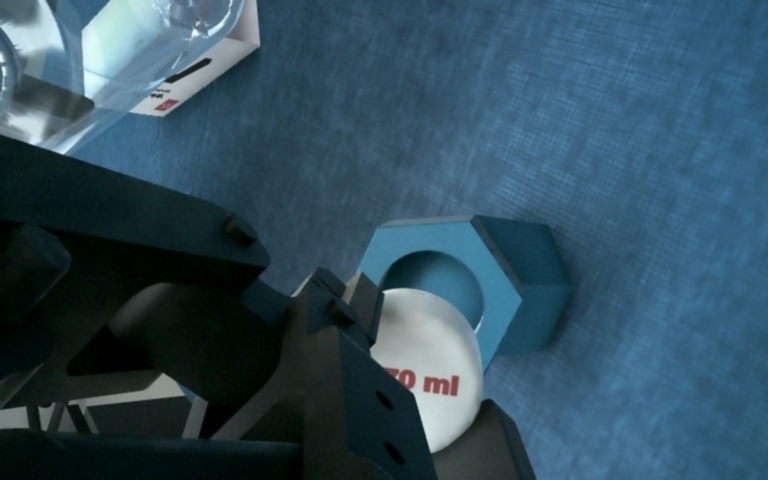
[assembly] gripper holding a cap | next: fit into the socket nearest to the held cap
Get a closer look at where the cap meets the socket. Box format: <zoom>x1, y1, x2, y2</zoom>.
<zoom>340, 170, 620, 450</zoom>
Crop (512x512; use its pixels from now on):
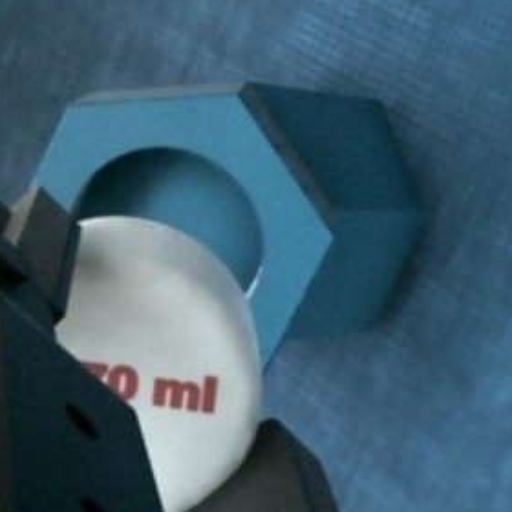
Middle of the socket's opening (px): (163, 244)
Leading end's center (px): (125, 338)
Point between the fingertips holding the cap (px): (111, 398)
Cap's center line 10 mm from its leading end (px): (120, 372)
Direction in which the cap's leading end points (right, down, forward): [0.09, -0.23, 0.97]
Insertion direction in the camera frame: [0.18, -0.11, 0.98]

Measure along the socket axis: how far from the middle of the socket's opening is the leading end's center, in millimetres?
Hard to tell when looking along the axis: roughly 53 to 76 mm. A look from the side would help.
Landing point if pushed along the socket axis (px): (180, 237)

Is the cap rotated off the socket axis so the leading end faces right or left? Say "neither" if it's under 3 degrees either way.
Left

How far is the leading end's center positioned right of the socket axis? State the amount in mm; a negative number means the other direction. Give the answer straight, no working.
+2.9

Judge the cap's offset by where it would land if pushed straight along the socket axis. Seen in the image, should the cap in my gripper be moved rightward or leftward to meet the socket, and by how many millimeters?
Leftward, 2.9 mm

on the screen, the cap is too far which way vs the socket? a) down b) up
b

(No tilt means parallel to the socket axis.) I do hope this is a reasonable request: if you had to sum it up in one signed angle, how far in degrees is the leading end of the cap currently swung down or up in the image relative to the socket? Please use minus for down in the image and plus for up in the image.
+7.0°

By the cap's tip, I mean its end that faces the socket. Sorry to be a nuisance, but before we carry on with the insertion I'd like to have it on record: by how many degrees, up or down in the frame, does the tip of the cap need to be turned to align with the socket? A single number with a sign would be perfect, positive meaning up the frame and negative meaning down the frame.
-7.0°
